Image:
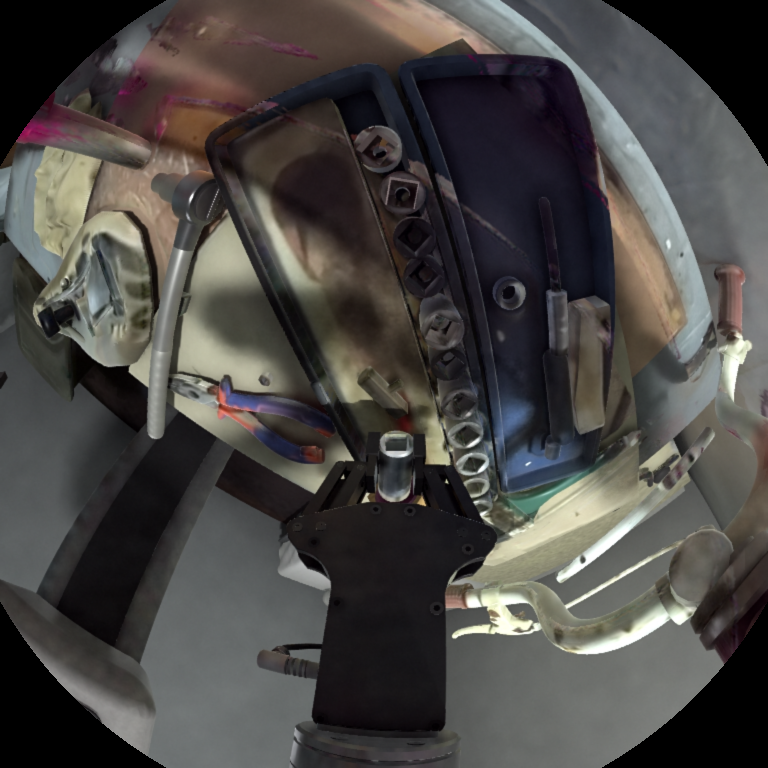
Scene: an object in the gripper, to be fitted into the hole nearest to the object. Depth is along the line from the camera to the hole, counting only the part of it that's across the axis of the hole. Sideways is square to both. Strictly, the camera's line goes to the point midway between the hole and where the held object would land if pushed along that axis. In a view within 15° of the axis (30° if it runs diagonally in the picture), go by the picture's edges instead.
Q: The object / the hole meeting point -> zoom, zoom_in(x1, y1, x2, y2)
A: zoom_in(320, 410, 460, 550)
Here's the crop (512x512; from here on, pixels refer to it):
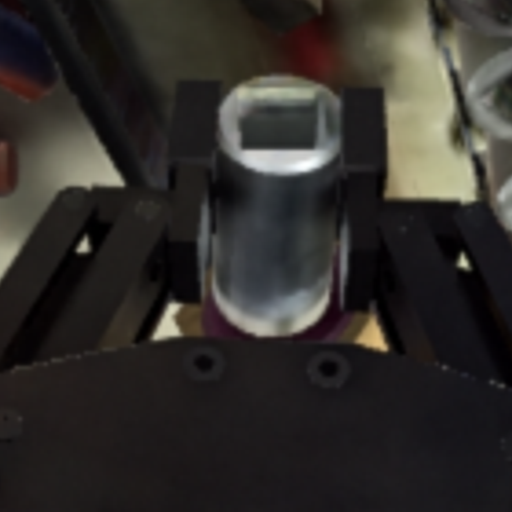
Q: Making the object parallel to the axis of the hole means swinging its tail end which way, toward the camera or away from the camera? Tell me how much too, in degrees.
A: away, 12°
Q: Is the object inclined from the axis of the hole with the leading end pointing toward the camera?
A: no
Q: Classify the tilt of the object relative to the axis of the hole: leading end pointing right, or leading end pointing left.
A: left
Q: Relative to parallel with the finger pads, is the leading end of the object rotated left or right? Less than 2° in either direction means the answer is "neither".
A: neither
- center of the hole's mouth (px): (279, 301)
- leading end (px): (271, 291)
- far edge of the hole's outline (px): (252, 257)
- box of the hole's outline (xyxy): [211, 243, 350, 363]
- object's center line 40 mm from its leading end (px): (280, 141)
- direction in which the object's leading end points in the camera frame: [-0.01, 0.82, 0.57]
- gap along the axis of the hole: 3.9 mm
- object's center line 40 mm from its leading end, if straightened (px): (182, 146)
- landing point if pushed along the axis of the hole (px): (278, 302)
